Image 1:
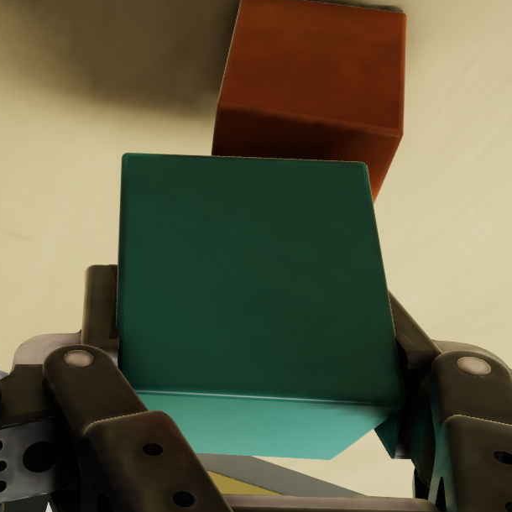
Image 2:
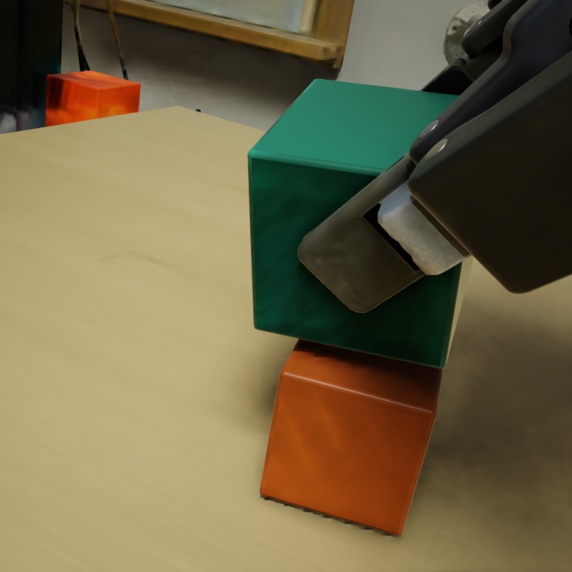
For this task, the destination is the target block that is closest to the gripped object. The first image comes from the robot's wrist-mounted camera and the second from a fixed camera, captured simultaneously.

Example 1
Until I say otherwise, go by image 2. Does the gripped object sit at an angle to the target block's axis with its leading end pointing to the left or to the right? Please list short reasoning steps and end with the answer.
Leading end at (369, 295)
50 mm back along its center line: (383, 122)
If it were straight, that would be at (409, 114)
The difference has a component of 23.1 px to the left
At about 4.17 px/mm, that's 23.1 / 4.17 = 5.5 mm
Its rear end leans asin(5.5 / 50) = 6° that way, so its leading end points to the right
So: right

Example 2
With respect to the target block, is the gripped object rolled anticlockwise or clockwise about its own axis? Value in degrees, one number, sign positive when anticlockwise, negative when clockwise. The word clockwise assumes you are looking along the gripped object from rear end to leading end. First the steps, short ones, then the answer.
Across its leading end, its midline runs from (284, 278) to (459, 313)
Matched to the target block, that would run from (282, 281) to (460, 310)
So it's rolled about 3° clockwise
So: -3

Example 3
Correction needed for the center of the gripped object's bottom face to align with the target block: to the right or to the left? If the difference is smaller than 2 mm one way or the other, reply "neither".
right

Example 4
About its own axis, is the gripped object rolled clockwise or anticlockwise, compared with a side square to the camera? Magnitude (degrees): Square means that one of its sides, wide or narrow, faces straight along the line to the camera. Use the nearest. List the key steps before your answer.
Across its leading end, its midline runs from (284, 278) to (459, 313)
Square to the camera, that would run from (280, 288) to (460, 303)
So it's rolled about 11° clockwise
So: clockwise, 11°

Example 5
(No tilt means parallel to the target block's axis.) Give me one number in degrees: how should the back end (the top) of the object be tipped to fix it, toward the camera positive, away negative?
-11°

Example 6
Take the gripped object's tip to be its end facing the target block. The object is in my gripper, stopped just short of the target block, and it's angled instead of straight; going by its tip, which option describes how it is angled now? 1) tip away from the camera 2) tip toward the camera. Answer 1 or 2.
1

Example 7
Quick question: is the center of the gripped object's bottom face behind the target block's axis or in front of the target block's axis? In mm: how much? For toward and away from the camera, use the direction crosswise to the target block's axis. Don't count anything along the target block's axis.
behind, 13.6 mm

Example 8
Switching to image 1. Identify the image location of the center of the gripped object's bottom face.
(227, 211)

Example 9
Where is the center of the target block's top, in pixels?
(293, 175)

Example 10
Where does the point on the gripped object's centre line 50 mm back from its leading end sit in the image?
(236, 430)

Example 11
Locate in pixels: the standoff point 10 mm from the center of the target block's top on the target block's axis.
(288, 209)

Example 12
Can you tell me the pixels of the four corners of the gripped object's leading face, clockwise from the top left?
(121, 149), (370, 159), (310, 261), (116, 252)

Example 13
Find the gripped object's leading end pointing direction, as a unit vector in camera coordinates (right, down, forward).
[0.06, -0.87, 0.50]

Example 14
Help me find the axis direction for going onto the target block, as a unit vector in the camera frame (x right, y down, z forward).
[0.27, -0.79, 0.55]

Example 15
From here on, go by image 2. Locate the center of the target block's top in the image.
(369, 355)

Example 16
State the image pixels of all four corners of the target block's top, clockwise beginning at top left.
(314, 306), (448, 341), (438, 414), (278, 371)

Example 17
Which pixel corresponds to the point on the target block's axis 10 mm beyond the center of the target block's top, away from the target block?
(377, 321)

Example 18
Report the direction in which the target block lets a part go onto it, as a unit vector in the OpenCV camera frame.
[-0.15, 0.90, 0.41]

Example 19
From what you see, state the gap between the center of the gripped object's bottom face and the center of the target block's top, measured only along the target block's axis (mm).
10.6 mm

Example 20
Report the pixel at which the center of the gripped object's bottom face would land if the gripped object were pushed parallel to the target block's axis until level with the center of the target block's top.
(361, 329)

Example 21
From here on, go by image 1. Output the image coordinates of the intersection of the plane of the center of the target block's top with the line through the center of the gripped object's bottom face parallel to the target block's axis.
(234, 176)

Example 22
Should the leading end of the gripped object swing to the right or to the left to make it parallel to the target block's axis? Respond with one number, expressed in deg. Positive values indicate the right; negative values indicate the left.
11

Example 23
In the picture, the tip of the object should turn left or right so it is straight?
right
